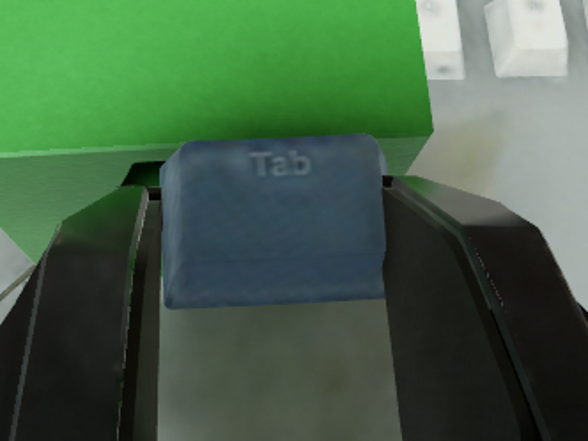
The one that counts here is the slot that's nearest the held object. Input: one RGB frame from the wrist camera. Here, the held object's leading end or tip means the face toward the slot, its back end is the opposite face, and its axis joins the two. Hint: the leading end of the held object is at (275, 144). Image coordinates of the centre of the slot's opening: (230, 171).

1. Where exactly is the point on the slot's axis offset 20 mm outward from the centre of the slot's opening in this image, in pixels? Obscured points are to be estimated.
(239, 322)
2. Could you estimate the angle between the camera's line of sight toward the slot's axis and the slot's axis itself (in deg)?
73
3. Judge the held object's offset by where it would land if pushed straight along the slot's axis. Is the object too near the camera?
Yes
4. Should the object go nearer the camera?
No
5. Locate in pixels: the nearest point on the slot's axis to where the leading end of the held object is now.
(231, 179)
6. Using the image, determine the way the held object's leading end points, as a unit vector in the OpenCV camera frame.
[-0.04, -0.95, 0.31]
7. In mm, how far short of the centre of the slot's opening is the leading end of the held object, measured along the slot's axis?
1.1 mm
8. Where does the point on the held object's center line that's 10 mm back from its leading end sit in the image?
(281, 226)
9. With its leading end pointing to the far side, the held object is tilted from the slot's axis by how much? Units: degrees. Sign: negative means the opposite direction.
+4
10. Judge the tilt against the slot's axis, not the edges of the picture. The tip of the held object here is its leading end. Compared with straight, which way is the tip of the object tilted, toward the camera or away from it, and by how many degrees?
Away from the camera, 4°
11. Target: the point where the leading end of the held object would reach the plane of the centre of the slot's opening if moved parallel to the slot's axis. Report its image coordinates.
(274, 135)
